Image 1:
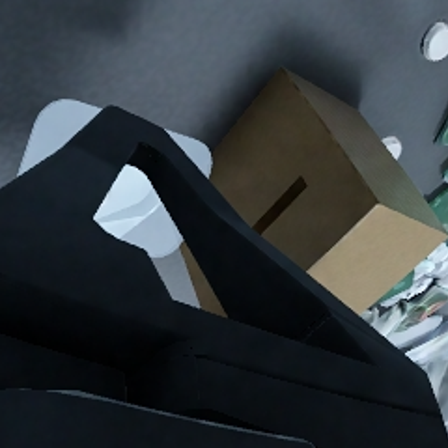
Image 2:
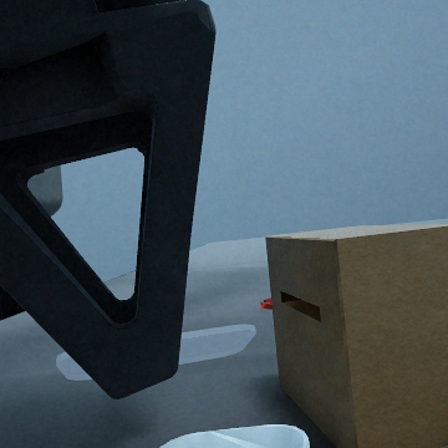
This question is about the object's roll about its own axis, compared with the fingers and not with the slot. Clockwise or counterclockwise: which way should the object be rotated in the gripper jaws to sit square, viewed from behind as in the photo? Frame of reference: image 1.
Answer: Clockwise
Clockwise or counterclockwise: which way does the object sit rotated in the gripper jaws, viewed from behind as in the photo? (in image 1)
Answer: Counterclockwise
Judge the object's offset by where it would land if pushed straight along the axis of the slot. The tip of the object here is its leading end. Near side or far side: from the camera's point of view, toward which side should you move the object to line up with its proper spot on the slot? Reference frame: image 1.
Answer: Near side
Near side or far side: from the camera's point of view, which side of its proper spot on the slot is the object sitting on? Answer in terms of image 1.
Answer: Far side
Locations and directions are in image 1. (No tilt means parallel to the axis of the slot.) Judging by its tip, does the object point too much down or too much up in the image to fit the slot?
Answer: up
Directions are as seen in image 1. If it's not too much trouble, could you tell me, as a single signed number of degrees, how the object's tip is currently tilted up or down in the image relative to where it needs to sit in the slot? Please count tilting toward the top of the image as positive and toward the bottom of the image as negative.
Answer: +2°
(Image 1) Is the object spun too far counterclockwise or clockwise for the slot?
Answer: Counterclockwise
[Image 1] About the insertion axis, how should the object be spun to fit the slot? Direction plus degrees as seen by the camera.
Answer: CW 26°
